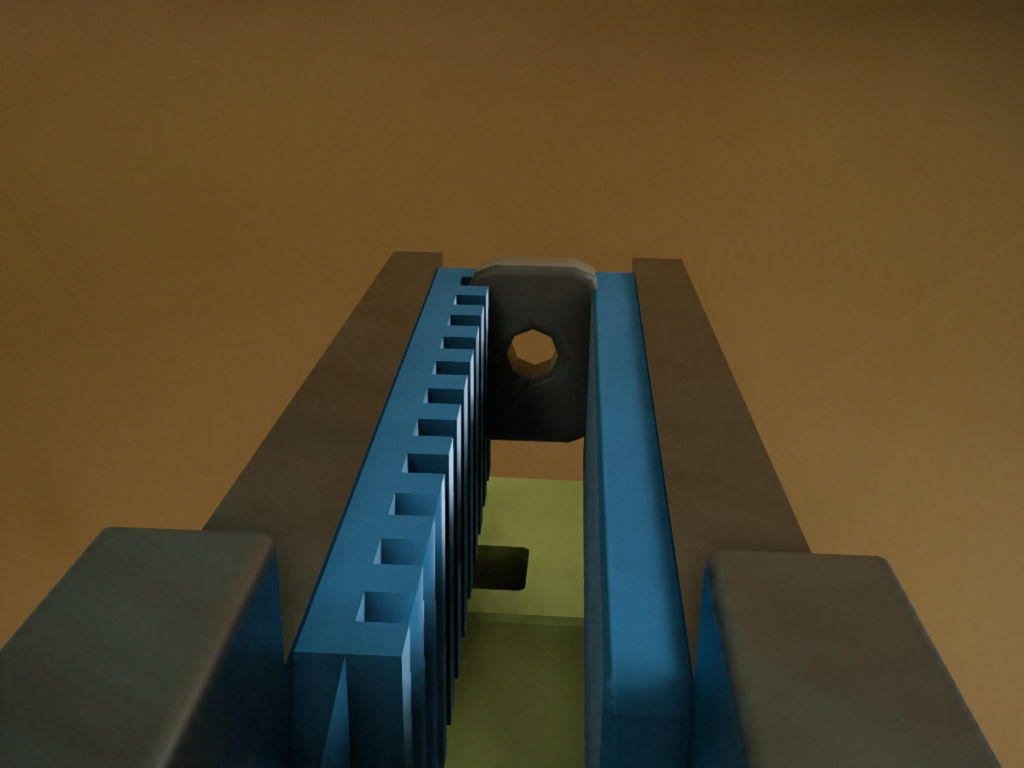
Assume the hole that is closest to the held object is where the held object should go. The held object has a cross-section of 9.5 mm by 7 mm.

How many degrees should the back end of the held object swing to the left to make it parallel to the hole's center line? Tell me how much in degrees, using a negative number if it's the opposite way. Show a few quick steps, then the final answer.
Leading end at (531, 431)
10 mm back along its center line: (535, 296)
If it were straight, that would be at (535, 297)
The difference has a component of 0.5 px to the left
At about 13.98 px/mm, that's 0.5 / 13.98 = 0.0 mm
Its back end leans asin(0.0 / 10) = 0° that way
=> 0
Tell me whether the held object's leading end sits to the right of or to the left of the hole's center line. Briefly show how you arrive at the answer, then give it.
Leading end at (531, 431), hole at (458, 564)
Gap along the axis ≈ 10.7 mm
Pushed straight in, it lands at (526, 565)
Its miss has a component of 68.7 px to the right
Scale that way ≈ 13.18 px/mm
Offset = 68.7 / 13.18 = 5.2 mm
=> right
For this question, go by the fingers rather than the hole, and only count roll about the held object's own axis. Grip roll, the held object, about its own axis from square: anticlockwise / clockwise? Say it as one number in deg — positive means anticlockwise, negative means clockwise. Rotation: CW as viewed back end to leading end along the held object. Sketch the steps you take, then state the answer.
Across its leading end, its midline runs from (469, 429) to (593, 433)
Square in the fingers, that would run from (469, 429) to (593, 433)
So it's rolled about 0°
=> 0
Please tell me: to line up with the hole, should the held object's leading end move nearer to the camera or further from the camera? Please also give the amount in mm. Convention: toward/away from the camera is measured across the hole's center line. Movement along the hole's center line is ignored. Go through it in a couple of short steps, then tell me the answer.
Leading end at (531, 431), hole at (458, 564)
Gap along the axis ≈ 10.7 mm
Pushed straight in, it lands at (526, 565)
Its miss has a component of 0.9 px further from the camera
Scale that way ≈ 5.45 px/mm
Offset = 0.9 / 5.45 = 0.2 mm
=> nearer, 0.2 mm
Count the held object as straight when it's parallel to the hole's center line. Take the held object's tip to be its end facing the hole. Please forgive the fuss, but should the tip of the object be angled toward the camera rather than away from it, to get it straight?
No
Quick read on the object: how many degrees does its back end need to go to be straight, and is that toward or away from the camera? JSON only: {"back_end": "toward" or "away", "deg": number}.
{"back_end": "toward", "deg": 3}
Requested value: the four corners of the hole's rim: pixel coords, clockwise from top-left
(397, 540), (529, 547), (524, 591), (380, 583)
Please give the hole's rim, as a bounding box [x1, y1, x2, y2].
[380, 540, 529, 591]
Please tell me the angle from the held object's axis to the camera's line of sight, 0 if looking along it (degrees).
76°
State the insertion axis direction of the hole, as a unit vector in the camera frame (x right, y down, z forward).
[-0.03, 0.96, 0.26]
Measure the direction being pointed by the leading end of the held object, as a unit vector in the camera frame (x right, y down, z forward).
[-0.02, 0.98, 0.20]
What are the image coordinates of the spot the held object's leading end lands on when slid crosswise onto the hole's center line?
(460, 430)
